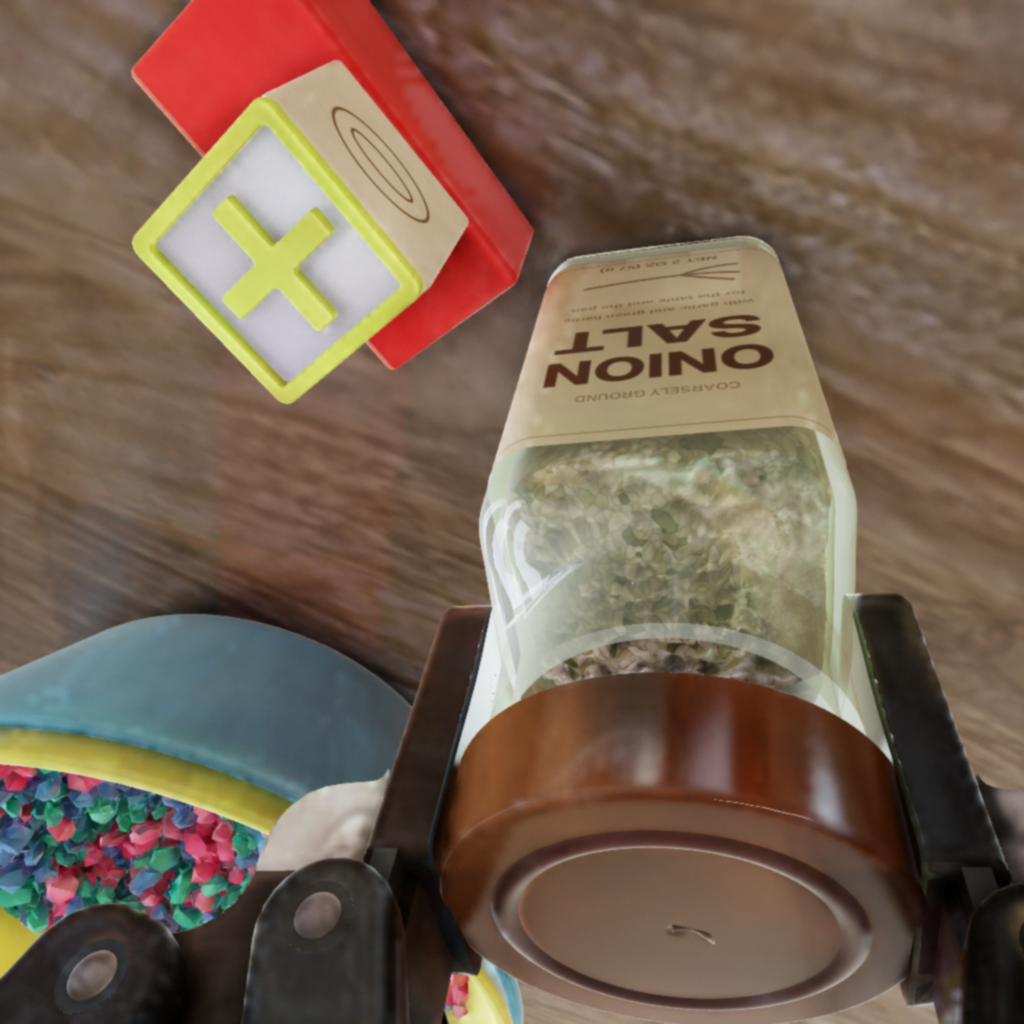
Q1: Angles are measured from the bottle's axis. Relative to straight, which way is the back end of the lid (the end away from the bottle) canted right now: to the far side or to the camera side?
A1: Far side
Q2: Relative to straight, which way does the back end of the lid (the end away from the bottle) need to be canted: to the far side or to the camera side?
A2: Camera side
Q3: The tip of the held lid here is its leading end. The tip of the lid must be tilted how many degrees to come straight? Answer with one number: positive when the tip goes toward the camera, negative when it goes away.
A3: -5°
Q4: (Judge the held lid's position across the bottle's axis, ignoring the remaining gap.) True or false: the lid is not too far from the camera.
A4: False
